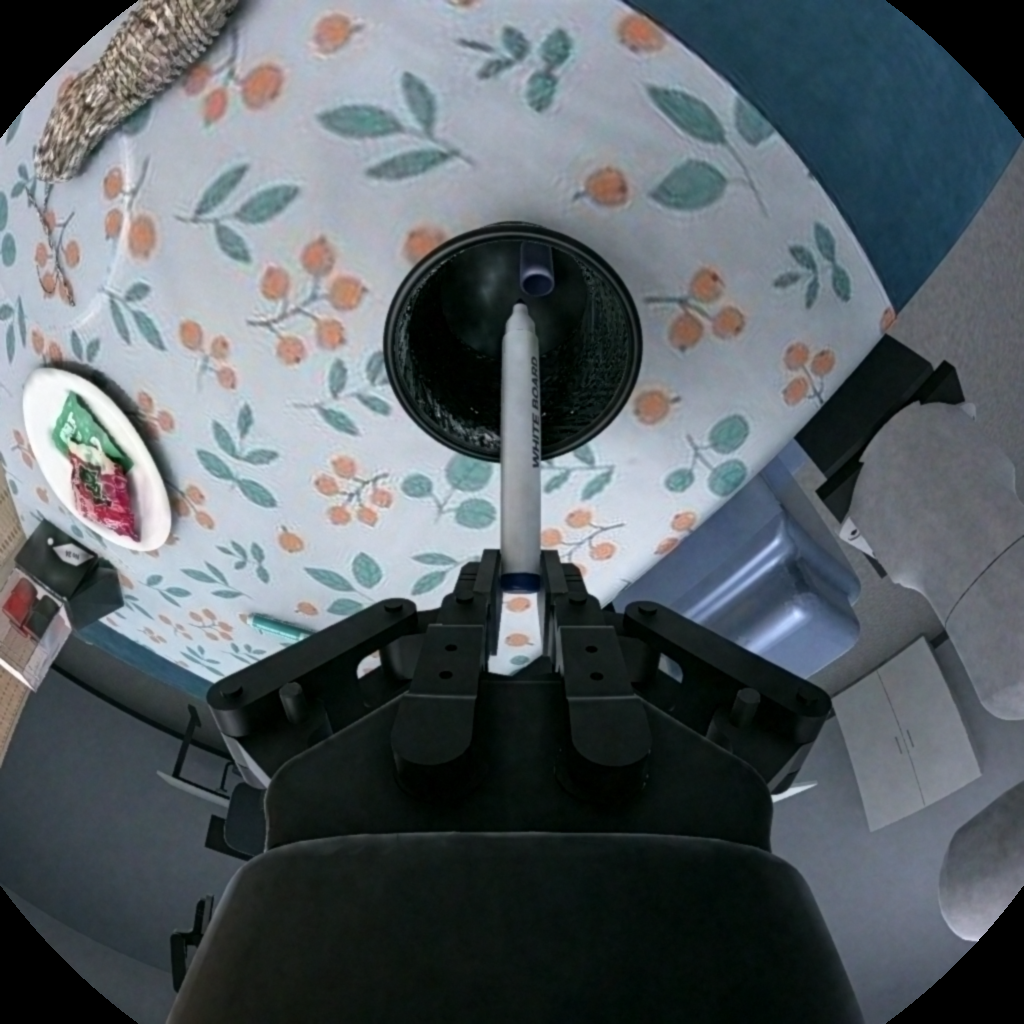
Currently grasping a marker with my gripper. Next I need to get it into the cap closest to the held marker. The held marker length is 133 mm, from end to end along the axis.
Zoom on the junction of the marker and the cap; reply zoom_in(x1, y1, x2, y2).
zoom_in(460, 220, 580, 340)
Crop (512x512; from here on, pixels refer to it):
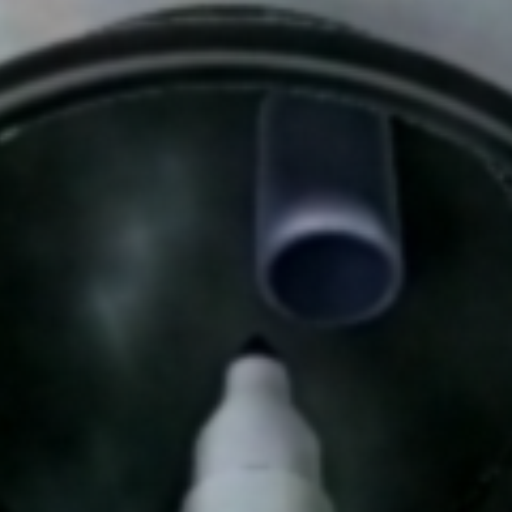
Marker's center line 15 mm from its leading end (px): (257, 436)
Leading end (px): (256, 339)
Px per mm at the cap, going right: 9.1
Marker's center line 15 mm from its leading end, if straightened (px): (256, 438)
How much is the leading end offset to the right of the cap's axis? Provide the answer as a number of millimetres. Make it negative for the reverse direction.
-8
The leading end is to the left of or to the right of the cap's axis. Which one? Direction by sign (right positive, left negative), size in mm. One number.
-8
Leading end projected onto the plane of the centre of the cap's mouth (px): (256, 302)
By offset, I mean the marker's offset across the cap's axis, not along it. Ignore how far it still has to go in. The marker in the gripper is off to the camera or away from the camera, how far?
Away from the camera, 4 mm.
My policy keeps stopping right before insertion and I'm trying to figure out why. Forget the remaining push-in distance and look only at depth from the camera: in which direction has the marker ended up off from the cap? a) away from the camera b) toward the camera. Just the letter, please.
a
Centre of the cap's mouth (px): (330, 277)
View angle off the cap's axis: 44 degrees
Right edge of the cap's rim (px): (392, 277)
